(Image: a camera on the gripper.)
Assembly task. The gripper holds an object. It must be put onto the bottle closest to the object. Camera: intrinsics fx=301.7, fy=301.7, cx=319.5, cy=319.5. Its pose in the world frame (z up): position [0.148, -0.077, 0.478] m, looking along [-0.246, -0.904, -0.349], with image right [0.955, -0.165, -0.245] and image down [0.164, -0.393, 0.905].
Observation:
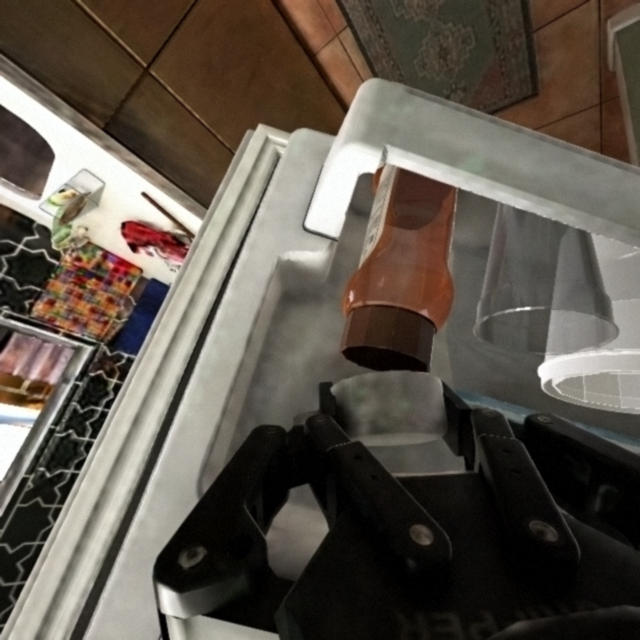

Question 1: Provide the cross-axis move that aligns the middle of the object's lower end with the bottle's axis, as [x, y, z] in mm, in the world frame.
[-3.0, -2.6, 0.0]
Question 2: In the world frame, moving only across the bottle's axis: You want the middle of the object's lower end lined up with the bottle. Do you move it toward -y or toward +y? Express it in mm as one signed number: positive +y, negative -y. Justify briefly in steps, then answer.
Move to the right ≈ -2.9 mm, along [1.00, -0.01, 0.00]
Move away from the viewer ≈ 2.7 mm, along [-0.01, -1.00, 0.00]
y: -2.9 × -0.01 + 2.7 × -1.0 = -2.7 mm
So: -2.7
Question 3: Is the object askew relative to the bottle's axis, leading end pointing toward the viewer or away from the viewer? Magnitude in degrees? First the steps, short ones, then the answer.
If it were straight, the object would be seen about 79° from end-on
It's seen about 74° from end-on
Its tail end leans 79 - 74 = 5° toward the viewer, so its leading end points away from the viewer
So: Away, 5°
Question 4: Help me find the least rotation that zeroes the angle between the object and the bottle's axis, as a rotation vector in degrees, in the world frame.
[5, -16, 0]
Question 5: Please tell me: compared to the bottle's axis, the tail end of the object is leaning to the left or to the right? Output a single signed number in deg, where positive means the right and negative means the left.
16
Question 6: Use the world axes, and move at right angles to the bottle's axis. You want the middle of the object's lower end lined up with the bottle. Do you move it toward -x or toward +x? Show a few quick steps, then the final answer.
Move to the right ≈ -2.9 mm, along [1.00, -0.01, 0.00]
Move away from the viewer ≈ 2.7 mm, along [-0.01, -1.00, 0.00]
x: -2.9 × 1.0 + 2.7 × -0.01 = -2.9 mm
So: -x
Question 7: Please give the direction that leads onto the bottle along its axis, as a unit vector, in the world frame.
[0.00, 0.00, -1.00]
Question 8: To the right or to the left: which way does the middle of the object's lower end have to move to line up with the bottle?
Left
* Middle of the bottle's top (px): [382, 361]
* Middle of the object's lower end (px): [384, 388]
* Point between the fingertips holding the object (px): [377, 393]
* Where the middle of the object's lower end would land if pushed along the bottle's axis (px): [388, 361]
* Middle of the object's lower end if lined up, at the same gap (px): [378, 388]
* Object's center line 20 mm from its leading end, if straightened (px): [376, 430]
